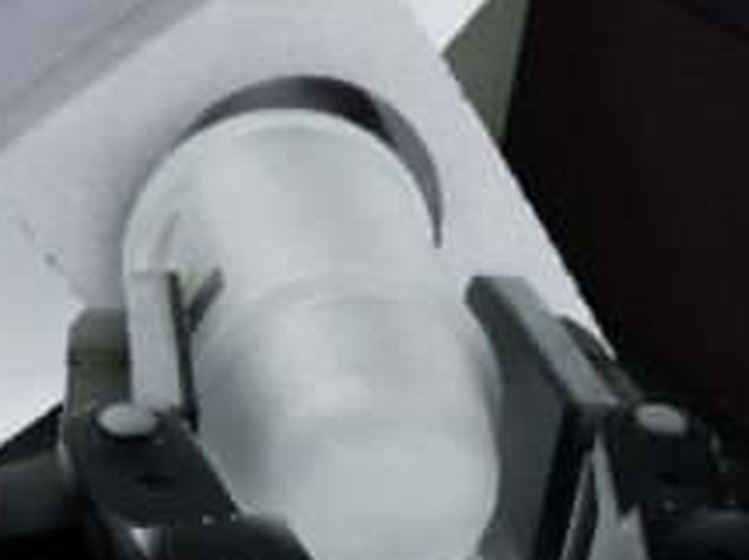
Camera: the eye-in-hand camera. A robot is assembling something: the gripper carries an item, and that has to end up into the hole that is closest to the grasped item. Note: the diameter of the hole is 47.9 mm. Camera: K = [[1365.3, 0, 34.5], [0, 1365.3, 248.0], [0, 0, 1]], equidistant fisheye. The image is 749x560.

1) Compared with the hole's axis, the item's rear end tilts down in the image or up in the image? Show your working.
Leading end at (278, 258)
50 mm back along its center line: (340, 417)
If it were straight, that would be at (383, 391)
The difference has a component of 25.6 px down in the image
At about 7.98 px/mm, that's 25.6 / 7.98 = 3.2 mm
Its rear end leans asin(3.2 / 50) = 4° that way, so its leading end points up in the image
Answer: Down
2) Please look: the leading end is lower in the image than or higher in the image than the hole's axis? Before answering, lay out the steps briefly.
Leading end at (278, 258), hole at (297, 229)
Gap along the axis ≈ 6.2 mm
Pushed straight in, it lands at (268, 246)
Its miss has a component of 15.7 px down in the image
Scale that way ≈ 6.28 px/mm
Offset = 15.7 / 6.28 = 2.5 mm
Answer: Lower
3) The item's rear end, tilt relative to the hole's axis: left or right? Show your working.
Leading end at (278, 258)
50 mm back along its center line: (340, 417)
If it were straight, that would be at (383, 391)
The difference has a component of 40.4 px left
At about 8.21 px/mm, that's 40.4 / 8.21 = 4.9 mm
Its rear end leans asin(4.9 / 50) = 6° that way, so its leading end points right
Answer: Left
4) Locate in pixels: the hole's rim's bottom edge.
(287, 375)
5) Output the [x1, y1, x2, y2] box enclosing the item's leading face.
[122, 107, 429, 398]
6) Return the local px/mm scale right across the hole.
6.3
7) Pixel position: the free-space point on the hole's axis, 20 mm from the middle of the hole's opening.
(333, 270)
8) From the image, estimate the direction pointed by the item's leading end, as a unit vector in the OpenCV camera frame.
[0.02, -0.36, 0.93]
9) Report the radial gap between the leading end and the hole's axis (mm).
5.0 mm
